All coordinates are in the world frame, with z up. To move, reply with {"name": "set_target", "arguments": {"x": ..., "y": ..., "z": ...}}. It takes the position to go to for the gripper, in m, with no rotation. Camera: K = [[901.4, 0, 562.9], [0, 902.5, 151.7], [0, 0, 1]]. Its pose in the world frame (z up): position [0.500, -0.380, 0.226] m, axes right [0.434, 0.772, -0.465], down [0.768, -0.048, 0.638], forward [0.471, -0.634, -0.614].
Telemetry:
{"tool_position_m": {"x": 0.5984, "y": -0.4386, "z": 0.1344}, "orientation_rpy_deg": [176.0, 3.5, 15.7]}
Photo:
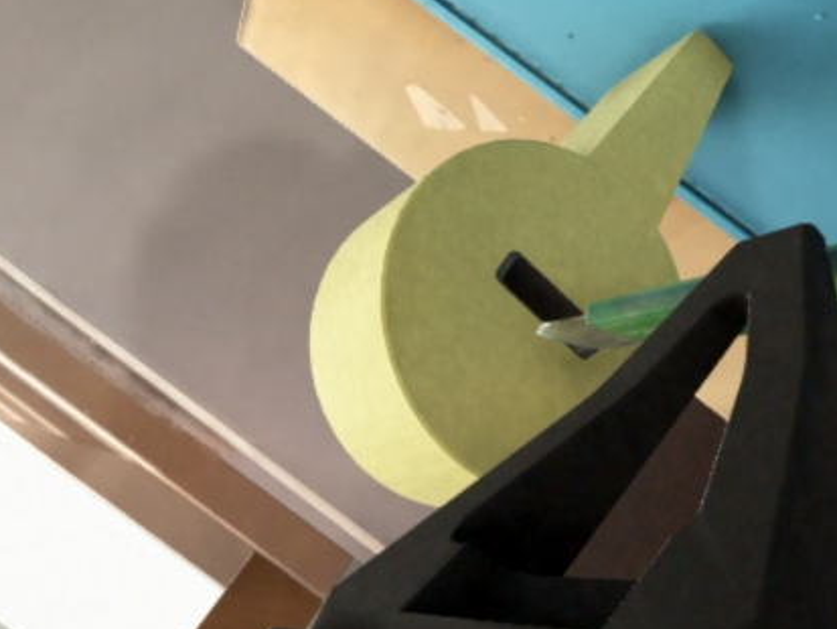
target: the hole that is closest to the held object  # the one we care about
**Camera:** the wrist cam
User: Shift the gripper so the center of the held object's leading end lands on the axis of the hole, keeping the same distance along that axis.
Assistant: {"name": "set_target", "arguments": {"x": 0.5955, "y": -0.4399, "z": 0.1264}}

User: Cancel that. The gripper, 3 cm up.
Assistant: {"name": "set_target", "arguments": {"x": 0.5984, "y": -0.4386, "z": 0.1644}}
